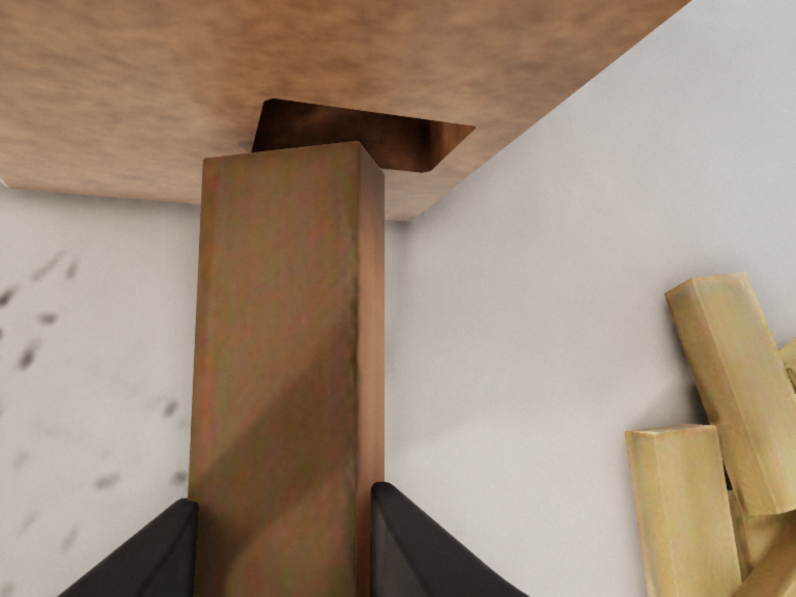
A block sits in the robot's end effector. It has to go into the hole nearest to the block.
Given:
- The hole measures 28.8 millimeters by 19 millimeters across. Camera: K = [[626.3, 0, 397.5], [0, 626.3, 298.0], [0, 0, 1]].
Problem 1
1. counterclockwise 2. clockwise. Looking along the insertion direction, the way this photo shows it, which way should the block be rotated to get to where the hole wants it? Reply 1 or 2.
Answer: 2

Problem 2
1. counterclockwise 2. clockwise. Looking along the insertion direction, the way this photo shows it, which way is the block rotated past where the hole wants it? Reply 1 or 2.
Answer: 1

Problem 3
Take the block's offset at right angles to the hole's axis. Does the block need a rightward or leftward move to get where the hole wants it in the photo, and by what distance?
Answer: Rightward, 8.7 mm

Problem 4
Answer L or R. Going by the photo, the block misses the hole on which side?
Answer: L

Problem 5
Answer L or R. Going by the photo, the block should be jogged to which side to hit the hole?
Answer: R

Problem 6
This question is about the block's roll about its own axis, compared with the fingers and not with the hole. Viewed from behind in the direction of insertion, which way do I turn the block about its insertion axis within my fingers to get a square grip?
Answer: Clockwise
